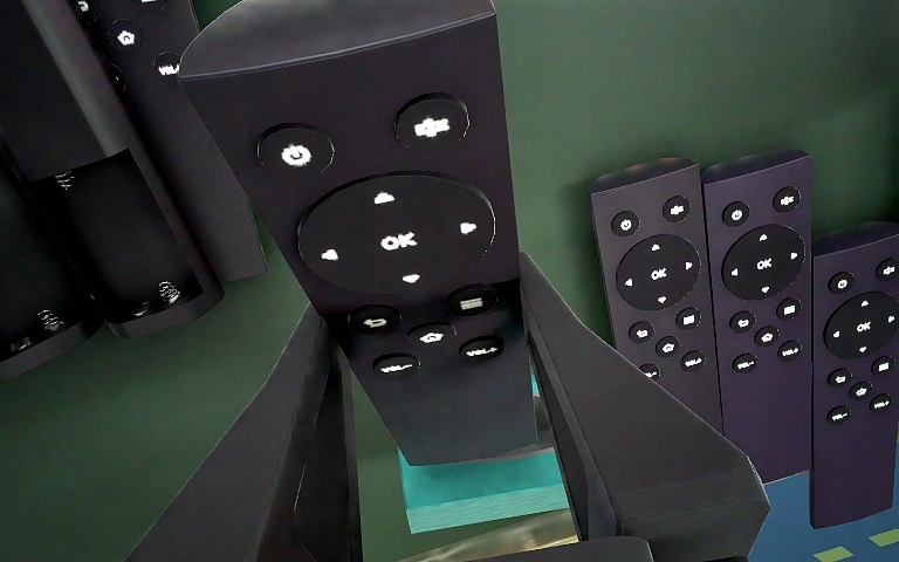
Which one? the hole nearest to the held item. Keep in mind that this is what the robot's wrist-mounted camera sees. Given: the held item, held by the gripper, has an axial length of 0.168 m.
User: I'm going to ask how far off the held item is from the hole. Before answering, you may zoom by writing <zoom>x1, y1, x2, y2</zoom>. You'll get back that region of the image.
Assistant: <zoom>220, 42, 740, 562</zoom>
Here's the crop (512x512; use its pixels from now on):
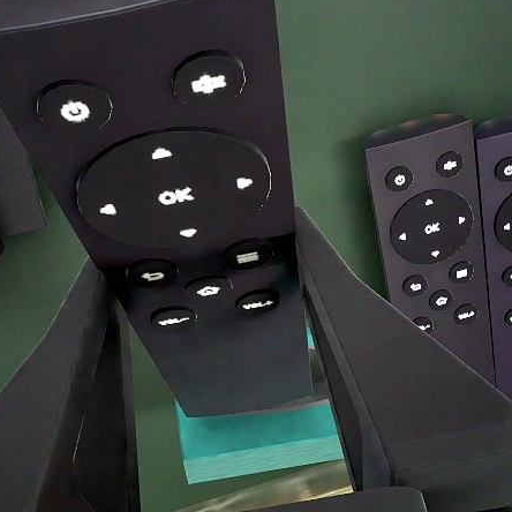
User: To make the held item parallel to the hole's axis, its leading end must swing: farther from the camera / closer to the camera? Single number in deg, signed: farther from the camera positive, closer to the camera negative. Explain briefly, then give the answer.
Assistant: Leading end at (246, 388)
50 mm back along its center line: (226, 327)
If it were straight, that would be at (251, 334)
The difference has a component of 3.8 px farther from the camera
At about 3.42 px/mm, that's 3.8 / 3.42 = 1.1 mm
Its back end leans asin(1.1 / 50) = 1° that way, so its leading end points closer to the camera
Answer: 1
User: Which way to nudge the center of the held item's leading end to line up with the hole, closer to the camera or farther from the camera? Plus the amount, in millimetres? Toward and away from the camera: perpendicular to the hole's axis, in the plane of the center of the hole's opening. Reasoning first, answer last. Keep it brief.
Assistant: Leading end at (246, 388), hole at (283, 379)
Gap along the axis ≈ 12.4 mm
Pushed straight in, it lands at (245, 398)
Its miss has a component of 26.1 px closer to the camera
Scale that way ≈ 2.76 px/mm
Offset = 26.1 / 2.76 = 9.5 mm
Answer: 9.5 mm farther
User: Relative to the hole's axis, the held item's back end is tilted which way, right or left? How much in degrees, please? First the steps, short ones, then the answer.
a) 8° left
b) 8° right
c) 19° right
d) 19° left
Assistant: Leading end at (246, 388)
50 mm back along its center line: (226, 327)
If it were straight, that would be at (251, 334)
The difference has a component of 26.2 px left
At about 3.63 px/mm, that's 26.2 / 3.63 = 7.2 mm
Its back end leans asin(7.2 / 50) = 8° that way, so its leading end points right
Answer: a
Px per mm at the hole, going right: 2.8
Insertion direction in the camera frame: [0.00, 0.48, 0.88]
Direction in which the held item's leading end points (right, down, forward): [0.14, 0.52, 0.84]
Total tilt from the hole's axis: 8°
